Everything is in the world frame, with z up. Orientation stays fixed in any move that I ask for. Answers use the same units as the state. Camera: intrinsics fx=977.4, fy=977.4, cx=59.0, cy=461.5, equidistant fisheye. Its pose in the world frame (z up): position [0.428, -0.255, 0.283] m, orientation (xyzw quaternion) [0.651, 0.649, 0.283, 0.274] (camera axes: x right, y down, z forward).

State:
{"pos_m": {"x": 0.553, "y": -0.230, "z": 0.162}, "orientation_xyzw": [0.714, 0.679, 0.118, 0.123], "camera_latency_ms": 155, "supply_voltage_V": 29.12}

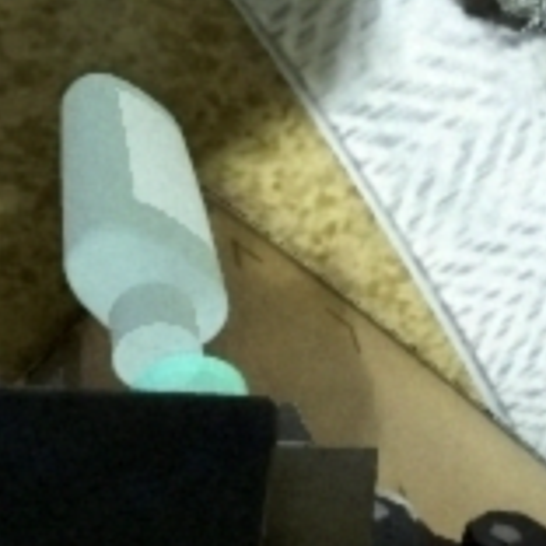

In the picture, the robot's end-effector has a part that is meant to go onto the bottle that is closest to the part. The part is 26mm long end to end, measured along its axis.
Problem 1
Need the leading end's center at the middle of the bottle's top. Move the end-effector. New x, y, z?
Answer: {"x": 0.554, "y": -0.234, "z": 0.149}
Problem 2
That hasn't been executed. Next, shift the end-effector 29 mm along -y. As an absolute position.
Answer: {"x": 0.553, "y": -0.259, "z": 0.162}
